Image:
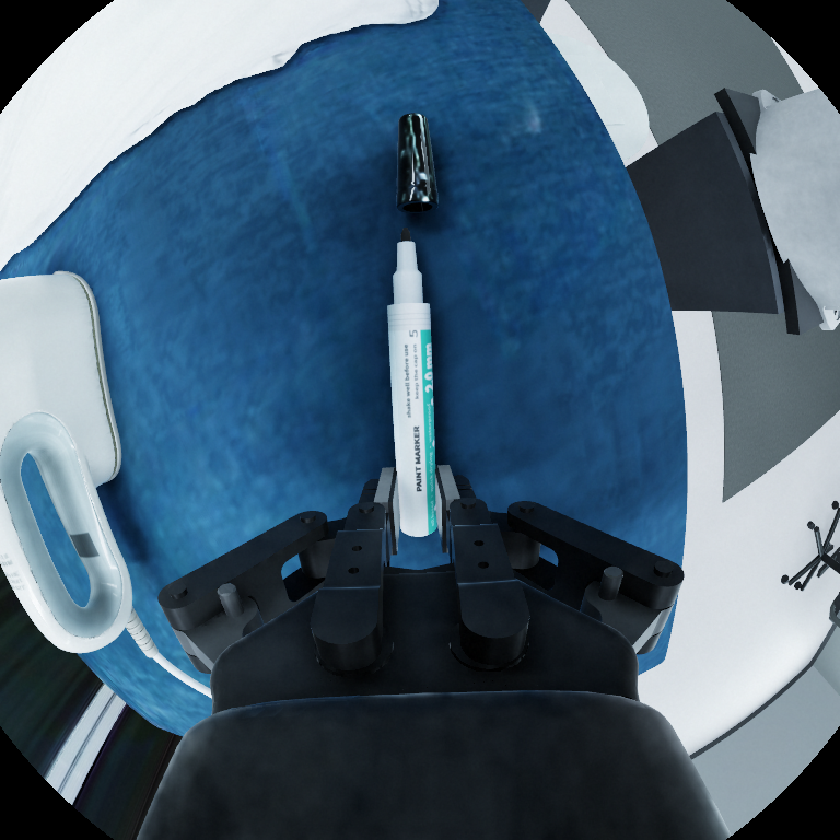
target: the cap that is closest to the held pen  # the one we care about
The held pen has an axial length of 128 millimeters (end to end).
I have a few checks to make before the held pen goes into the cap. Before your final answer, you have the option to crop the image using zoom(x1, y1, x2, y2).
zoom(310, 150, 450, 290)
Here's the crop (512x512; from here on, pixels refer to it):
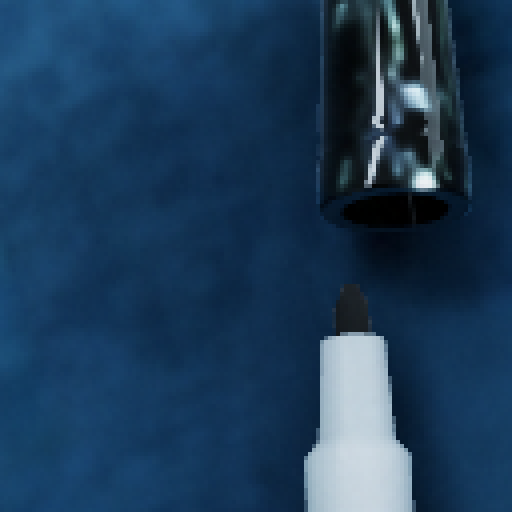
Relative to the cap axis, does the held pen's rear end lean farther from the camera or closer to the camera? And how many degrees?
closer, 1 deg
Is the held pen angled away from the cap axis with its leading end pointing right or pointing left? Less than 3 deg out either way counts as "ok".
ok
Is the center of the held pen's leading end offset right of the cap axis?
no
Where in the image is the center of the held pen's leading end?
(350, 285)
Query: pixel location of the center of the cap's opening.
(395, 210)
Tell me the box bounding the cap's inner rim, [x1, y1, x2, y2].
[342, 193, 449, 227]
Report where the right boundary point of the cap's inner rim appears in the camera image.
(450, 208)
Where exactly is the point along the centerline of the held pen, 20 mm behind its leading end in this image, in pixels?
(358, 461)
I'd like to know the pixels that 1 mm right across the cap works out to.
9.4
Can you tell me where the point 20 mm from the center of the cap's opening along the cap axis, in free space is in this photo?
(404, 384)
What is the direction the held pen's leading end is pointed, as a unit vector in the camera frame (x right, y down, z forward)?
[-0.04, -0.97, -0.23]
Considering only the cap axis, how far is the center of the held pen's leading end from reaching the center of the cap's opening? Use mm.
8.0 mm
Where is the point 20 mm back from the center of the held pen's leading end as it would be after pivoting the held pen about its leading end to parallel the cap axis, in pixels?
(359, 461)
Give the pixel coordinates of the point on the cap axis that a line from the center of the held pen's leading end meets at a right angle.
(399, 278)
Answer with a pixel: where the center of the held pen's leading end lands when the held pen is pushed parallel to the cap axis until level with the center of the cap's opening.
(347, 218)
